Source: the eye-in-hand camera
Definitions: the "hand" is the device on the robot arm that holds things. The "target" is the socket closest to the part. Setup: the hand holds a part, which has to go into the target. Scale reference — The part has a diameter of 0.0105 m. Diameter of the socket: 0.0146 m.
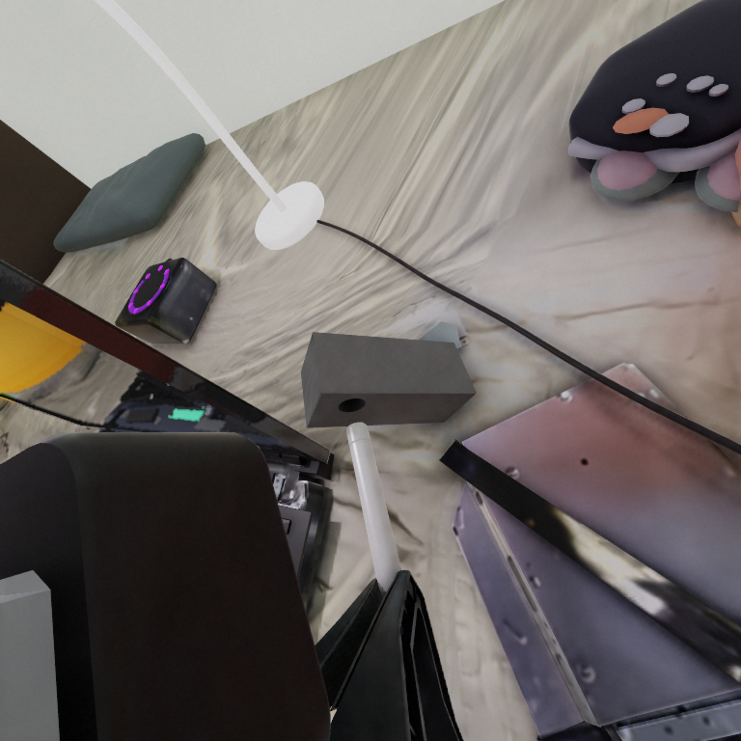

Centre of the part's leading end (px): [356, 425]
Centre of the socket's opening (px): [352, 405]
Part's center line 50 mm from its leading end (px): [380, 535]
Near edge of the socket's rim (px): [350, 398]
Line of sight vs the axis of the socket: 62°
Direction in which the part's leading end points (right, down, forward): [-0.22, -0.82, 0.52]
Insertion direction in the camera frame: [-0.20, -0.82, 0.54]
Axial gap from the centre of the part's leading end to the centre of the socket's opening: 14.0 mm
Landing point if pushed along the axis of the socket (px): [351, 401]
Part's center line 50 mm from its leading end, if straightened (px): [377, 536]
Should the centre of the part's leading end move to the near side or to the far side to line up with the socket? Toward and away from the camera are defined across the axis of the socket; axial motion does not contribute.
Far side
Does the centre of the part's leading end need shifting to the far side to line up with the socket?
Yes
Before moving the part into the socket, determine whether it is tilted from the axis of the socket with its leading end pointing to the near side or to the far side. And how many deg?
Near side, 1°
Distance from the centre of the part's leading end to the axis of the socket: 5.0 mm
